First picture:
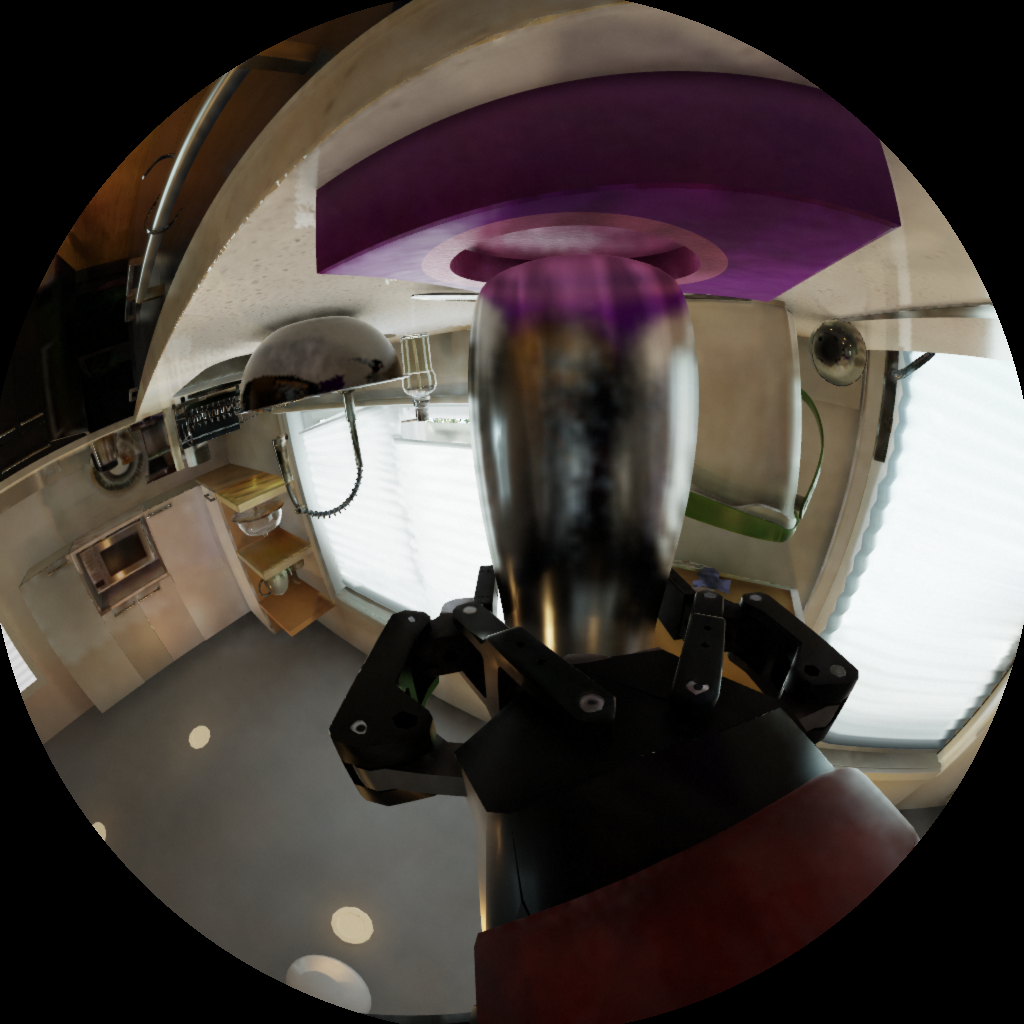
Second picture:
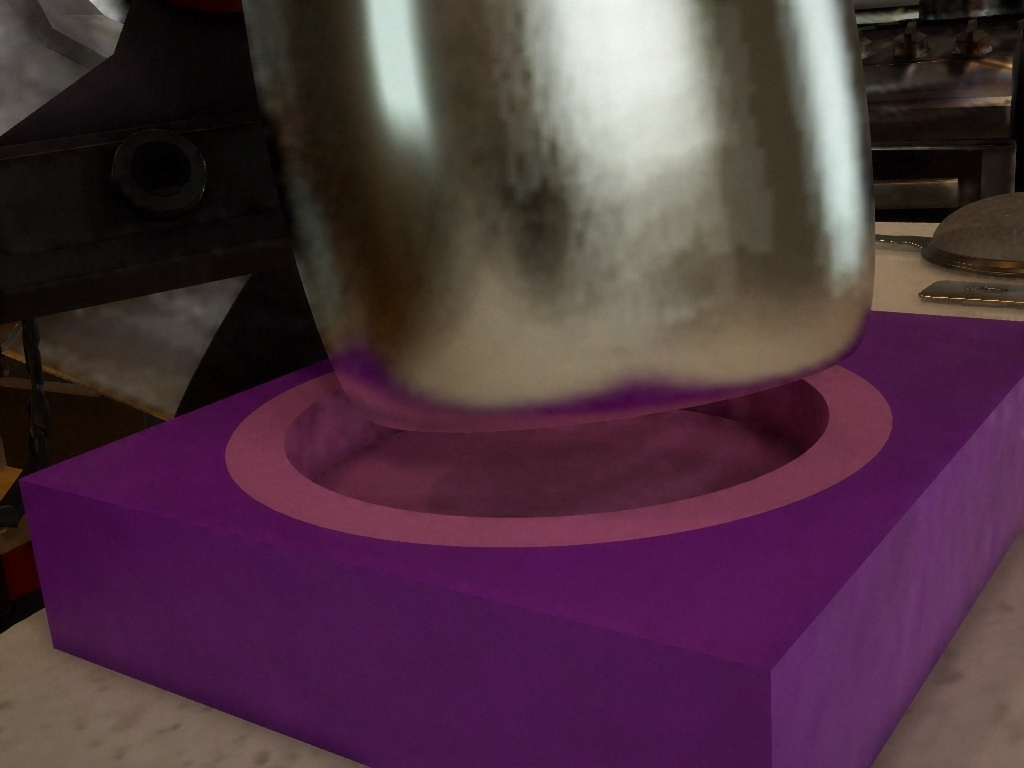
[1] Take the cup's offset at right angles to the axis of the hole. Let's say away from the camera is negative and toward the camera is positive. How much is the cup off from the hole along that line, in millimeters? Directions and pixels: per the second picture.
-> +8.6 mm

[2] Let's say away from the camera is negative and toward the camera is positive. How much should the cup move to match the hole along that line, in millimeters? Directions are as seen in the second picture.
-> -8.6 mm

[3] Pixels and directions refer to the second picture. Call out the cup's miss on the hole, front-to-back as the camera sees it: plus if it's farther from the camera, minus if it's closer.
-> -8.6 mm

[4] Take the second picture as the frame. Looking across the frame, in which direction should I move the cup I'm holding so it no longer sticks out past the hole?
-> To the left.

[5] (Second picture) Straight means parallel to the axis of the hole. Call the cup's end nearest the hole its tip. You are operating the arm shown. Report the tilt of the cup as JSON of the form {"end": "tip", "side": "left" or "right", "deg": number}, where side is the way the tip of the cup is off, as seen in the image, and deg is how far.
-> {"end": "tip", "side": "right", "deg": 5}

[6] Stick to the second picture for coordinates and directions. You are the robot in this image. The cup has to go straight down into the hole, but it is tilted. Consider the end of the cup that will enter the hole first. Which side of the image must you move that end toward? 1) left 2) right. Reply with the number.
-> 1

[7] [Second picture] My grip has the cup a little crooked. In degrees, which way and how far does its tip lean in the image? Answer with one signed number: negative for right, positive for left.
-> -5°

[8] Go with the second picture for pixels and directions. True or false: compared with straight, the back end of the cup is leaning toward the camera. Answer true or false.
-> false

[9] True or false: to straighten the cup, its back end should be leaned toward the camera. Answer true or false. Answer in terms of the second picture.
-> true
